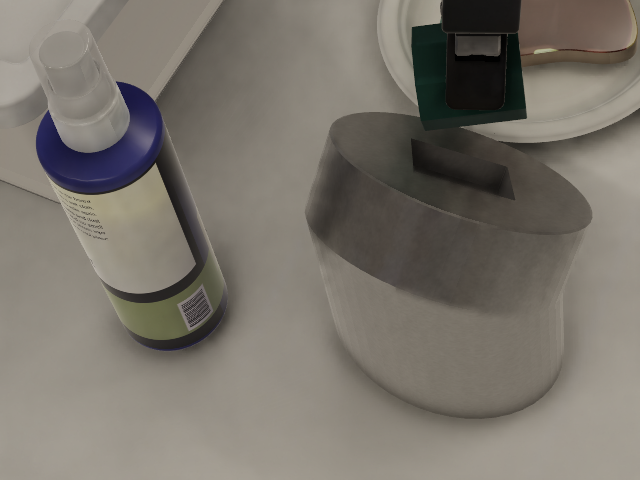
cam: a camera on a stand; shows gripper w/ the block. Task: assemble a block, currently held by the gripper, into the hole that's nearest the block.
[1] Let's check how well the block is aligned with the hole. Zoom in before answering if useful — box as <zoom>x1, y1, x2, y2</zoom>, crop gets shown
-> <zoom>340, 10, 570, 240</zoom>
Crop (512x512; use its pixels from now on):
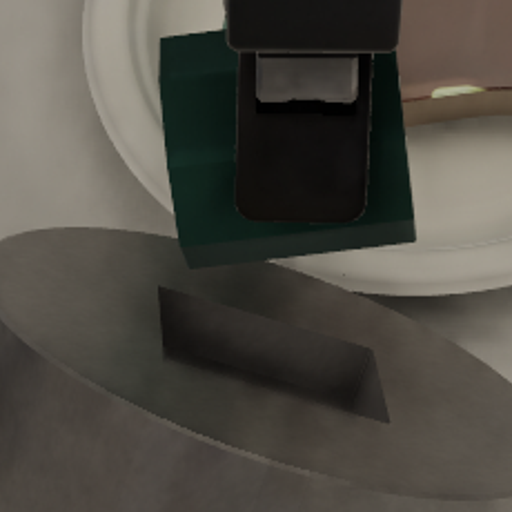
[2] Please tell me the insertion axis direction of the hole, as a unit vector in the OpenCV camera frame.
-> [-0.29, 0.88, 0.38]
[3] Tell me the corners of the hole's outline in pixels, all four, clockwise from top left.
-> [157, 285], [372, 348], [391, 424], [163, 358]
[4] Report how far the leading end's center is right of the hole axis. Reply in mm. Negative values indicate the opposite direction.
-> -2.2
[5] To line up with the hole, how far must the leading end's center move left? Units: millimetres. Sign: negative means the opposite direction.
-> -2.2
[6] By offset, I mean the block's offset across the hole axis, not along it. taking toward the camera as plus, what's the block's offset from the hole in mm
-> -2.9 mm
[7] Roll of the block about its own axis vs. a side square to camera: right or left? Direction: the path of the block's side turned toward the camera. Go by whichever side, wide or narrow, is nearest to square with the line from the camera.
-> left
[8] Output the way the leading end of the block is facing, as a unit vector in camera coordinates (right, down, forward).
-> [0.17, 0.82, 0.55]
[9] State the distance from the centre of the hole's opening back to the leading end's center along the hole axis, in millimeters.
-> 22.0 mm
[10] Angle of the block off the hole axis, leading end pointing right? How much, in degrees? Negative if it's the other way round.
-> 23
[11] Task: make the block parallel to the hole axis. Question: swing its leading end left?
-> yes
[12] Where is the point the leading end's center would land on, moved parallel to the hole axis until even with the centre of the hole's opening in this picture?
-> [261, 344]
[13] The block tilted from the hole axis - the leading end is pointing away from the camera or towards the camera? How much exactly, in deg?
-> away, 17°
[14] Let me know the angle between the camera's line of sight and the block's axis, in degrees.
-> 60°
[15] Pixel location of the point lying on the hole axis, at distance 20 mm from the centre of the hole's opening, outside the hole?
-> [307, 252]
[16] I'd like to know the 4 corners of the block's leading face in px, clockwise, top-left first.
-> [187, 220], [412, 193], [417, 246], [187, 274]
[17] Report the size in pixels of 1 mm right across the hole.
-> 5.6
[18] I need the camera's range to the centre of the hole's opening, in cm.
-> 63.7 cm
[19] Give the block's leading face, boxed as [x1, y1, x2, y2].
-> [187, 193, 417, 274]
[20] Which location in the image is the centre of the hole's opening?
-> [271, 353]
